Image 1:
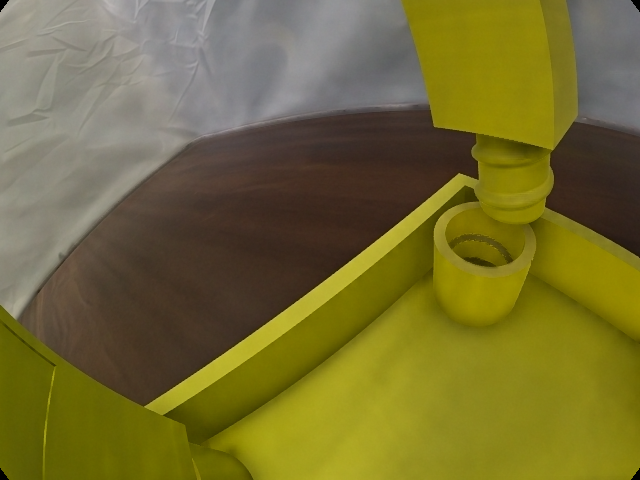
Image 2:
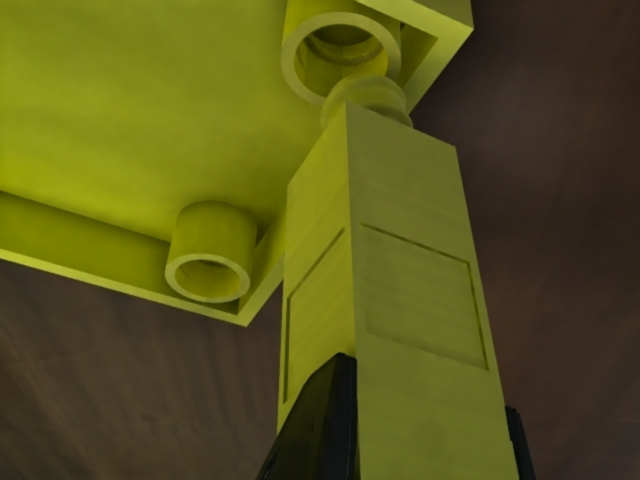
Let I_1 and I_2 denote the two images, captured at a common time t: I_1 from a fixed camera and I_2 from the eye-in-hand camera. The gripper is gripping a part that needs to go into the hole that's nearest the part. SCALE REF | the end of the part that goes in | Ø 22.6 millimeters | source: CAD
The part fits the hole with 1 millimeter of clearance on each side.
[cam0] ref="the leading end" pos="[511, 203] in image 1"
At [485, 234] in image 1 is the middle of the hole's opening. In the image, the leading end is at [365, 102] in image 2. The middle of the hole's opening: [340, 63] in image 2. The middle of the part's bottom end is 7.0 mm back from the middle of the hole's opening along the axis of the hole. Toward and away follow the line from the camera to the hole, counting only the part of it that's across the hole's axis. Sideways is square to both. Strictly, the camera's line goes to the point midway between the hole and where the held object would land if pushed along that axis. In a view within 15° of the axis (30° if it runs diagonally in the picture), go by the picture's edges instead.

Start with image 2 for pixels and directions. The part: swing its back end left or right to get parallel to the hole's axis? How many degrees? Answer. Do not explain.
Left, 2.9°
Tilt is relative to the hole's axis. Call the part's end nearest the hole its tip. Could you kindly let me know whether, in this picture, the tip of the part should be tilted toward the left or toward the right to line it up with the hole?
The tip should be tilted toward the right.
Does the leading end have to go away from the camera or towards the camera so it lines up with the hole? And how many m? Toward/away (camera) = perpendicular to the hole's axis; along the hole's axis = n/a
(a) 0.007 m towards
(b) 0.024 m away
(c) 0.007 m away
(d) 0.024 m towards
a
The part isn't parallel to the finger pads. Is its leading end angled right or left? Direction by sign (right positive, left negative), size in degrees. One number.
-0.3
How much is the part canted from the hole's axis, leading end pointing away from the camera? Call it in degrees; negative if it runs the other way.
4.2
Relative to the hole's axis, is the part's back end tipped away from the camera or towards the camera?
Towards
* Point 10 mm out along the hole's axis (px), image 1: [489, 206]
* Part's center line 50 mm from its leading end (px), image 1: [497, 18]
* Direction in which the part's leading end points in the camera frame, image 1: [0.33, 0.76, 0.56]
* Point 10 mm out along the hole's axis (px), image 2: [339, 88]
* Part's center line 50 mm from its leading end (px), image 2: [375, 241]
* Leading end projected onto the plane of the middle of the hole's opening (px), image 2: [365, 85]
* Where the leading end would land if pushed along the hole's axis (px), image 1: [508, 222]
